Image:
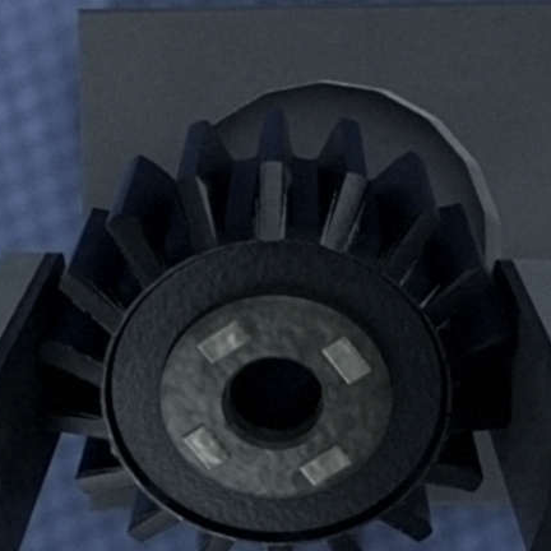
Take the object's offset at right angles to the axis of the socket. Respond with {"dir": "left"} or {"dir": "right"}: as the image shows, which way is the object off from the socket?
{"dir": "left"}
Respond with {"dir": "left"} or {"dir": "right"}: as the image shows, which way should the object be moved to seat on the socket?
{"dir": "right"}
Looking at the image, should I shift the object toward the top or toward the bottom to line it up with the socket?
Shift it toward the top of the image.
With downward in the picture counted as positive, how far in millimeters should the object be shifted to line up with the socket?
-2 mm
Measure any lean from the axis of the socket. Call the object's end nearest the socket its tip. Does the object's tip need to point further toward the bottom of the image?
Yes
